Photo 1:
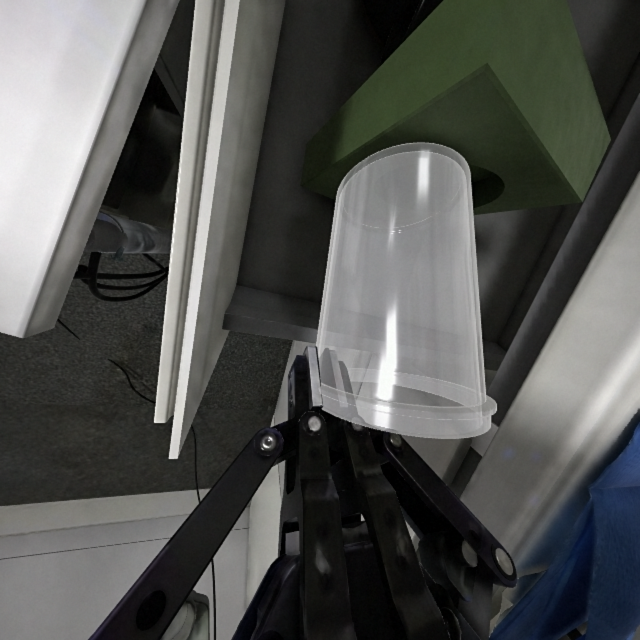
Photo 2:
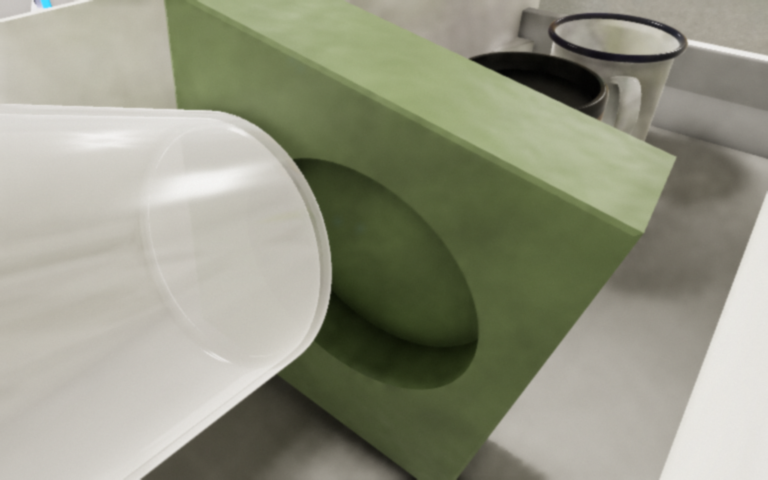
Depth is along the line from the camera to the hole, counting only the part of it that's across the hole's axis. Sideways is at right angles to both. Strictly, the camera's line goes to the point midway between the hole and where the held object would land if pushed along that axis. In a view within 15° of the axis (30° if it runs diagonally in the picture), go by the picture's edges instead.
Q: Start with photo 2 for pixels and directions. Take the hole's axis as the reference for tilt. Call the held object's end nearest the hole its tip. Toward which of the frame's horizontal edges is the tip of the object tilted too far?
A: Toward the bottom edge
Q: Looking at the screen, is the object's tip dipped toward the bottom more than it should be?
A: Yes
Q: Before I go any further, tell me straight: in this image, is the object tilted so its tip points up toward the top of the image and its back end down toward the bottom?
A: No
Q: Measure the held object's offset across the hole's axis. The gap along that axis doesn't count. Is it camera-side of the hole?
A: No.
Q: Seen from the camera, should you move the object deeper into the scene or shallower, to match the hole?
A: Shallower
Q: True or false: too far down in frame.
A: False
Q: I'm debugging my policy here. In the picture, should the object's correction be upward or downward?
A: Downward
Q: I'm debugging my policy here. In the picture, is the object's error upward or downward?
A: Upward
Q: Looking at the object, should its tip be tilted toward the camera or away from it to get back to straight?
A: toward
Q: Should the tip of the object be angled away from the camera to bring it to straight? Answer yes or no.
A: no
